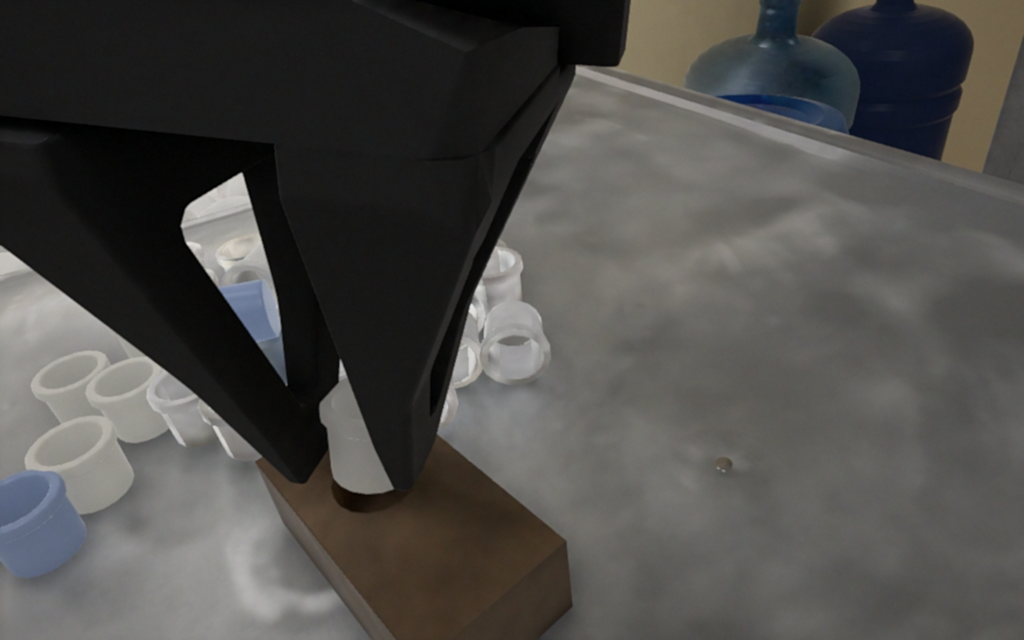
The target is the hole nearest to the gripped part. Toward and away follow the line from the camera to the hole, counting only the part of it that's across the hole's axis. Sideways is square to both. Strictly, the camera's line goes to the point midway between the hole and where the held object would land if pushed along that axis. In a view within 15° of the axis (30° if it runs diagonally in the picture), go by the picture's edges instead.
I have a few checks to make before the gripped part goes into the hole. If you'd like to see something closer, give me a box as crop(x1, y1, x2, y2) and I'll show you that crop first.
crop(300, 410, 450, 560)
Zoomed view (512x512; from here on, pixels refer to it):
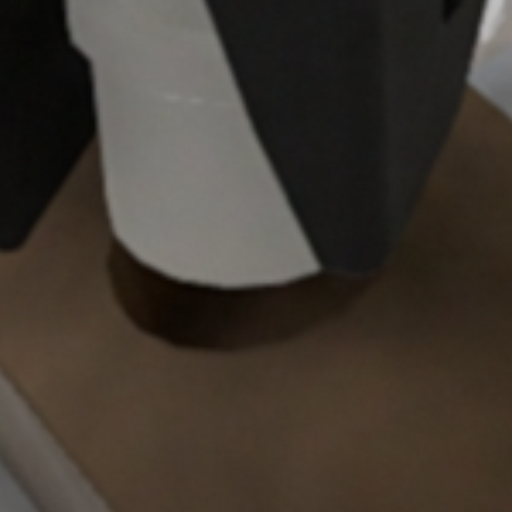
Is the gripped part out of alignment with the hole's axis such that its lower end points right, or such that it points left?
Left
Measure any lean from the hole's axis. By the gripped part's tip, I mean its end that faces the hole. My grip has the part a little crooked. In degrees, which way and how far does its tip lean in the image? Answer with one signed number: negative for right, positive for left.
12°
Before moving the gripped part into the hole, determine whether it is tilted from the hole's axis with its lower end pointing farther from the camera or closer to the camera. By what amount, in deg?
Closer, 5°
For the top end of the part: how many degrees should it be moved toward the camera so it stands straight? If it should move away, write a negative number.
+5°
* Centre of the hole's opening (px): (256, 230)
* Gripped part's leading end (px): (253, 198)
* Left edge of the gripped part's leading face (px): (109, 225)
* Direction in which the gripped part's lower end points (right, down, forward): [-0.06, 0.91, 0.42]
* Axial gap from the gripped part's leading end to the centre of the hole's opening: 2.7 mm
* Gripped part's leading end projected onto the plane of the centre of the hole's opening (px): (263, 230)
